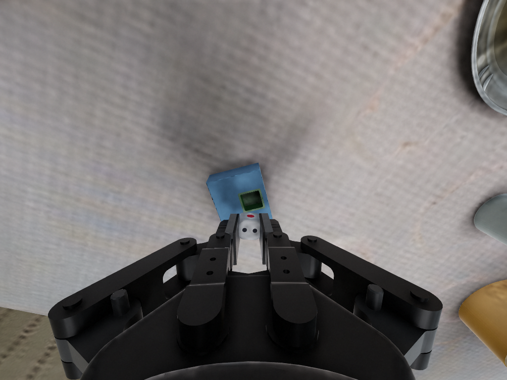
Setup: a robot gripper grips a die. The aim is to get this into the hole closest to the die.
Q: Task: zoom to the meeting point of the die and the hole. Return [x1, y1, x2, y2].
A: [190, 160, 290, 260]
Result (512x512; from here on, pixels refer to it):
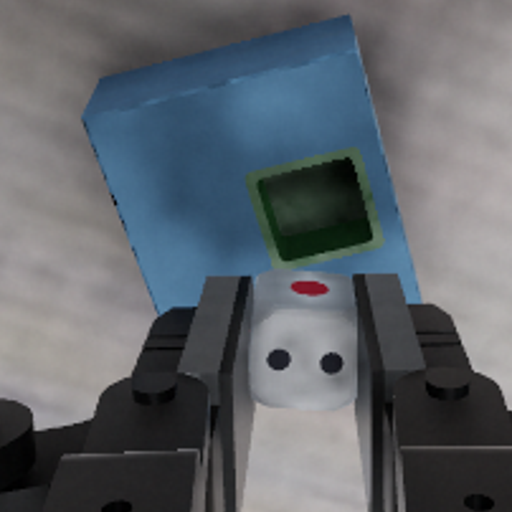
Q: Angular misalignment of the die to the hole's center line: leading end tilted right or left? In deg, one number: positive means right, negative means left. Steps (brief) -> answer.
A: Leading end at (303, 317)
10 mm back along its center line: (304, 345)
If it were straight, that would be at (304, 355)
The difference has a component of 0.4 px right
At about 6.74 px/mm, that's 0.4 / 6.74 = 0.1 mm
Its back end leans asin(0.1 / 10) = 1° that way, so its leading end points left
So: -1
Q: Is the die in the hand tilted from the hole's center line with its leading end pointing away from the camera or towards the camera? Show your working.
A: If it were straight, the die would be seen about 34° from end-on
It's seen about 24° from end-on
Its back end leans 34 - 24 = 10° towards the camera, so its leading end points away from the camera
So: Away
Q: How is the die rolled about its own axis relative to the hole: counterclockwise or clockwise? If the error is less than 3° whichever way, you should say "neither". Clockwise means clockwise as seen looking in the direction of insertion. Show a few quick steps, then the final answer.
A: Across its leading end, its midline runs from (252, 313) to (355, 321)
Matched to the hole, that would run from (254, 329) to (353, 304)
So it's rolled about 20° clockwise
So: Clockwise
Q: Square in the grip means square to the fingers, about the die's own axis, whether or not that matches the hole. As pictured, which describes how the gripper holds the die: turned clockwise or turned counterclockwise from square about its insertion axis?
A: It's held turned clockwise from square.
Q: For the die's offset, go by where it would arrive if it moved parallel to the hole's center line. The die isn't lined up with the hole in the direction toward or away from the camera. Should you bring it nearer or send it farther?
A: Nearer
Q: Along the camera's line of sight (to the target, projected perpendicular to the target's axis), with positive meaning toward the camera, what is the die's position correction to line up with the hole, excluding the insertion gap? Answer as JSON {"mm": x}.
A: {"mm": 7.6}
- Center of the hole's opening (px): (315, 211)
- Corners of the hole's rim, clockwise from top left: (254, 180), (351, 156), (374, 240), (281, 263)
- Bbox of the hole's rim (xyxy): [254, 156, 374, 263]
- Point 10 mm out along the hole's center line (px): (317, 239)
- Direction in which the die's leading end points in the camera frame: [-0.03, -0.26, 0.96]
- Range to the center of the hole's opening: 17.7 cm
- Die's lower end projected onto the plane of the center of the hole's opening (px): (302, 249)
